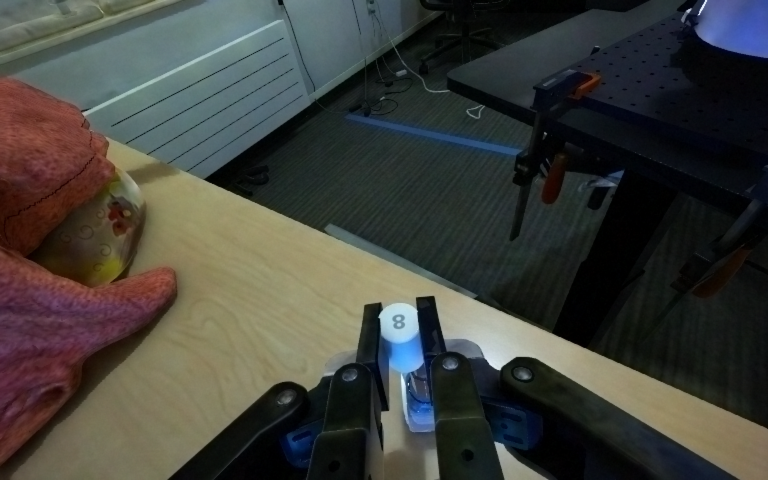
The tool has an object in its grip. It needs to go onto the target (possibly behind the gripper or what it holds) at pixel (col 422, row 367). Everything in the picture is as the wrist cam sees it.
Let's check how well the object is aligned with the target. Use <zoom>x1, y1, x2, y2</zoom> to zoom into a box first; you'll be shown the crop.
<zoom>350, 310, 450, 410</zoom>
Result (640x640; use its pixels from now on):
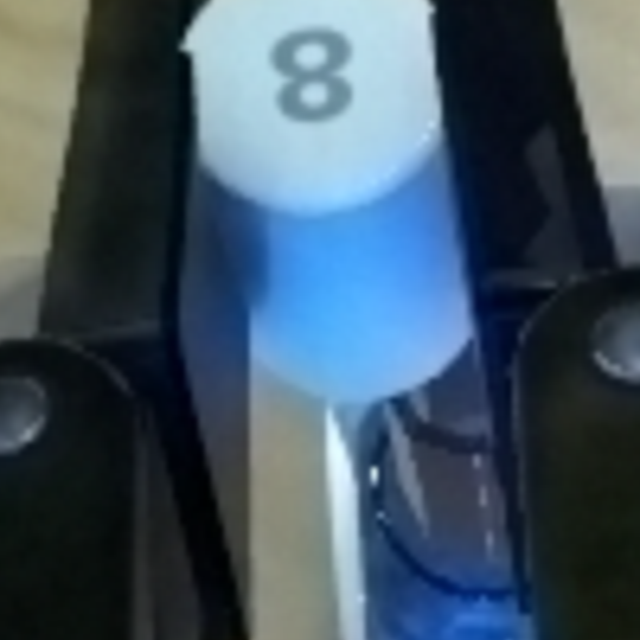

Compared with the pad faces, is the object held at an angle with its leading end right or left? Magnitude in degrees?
0°

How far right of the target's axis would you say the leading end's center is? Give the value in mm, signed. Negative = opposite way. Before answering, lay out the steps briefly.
Leading end at (358, 271), target at (465, 365)
Gap along the axis ≈ 20.8 mm
Pushed straight on, it lands at (385, 386)
Its miss has a component of 81.8 px left
Scale that way ≈ 13.18 px/mm
Offset = 81.8 / 13.18 = 6.2 mm
Final answer: -6.2

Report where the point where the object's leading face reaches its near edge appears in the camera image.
(382, 399)

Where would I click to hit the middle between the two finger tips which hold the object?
(331, 54)

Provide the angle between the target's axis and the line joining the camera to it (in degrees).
21

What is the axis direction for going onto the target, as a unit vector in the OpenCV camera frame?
[0.15, 0.67, 0.73]

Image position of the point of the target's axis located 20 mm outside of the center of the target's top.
(447, 253)

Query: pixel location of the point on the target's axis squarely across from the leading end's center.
(446, 248)

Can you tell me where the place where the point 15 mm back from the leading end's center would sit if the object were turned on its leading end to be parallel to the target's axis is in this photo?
(335, 172)

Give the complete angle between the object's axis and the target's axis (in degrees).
0
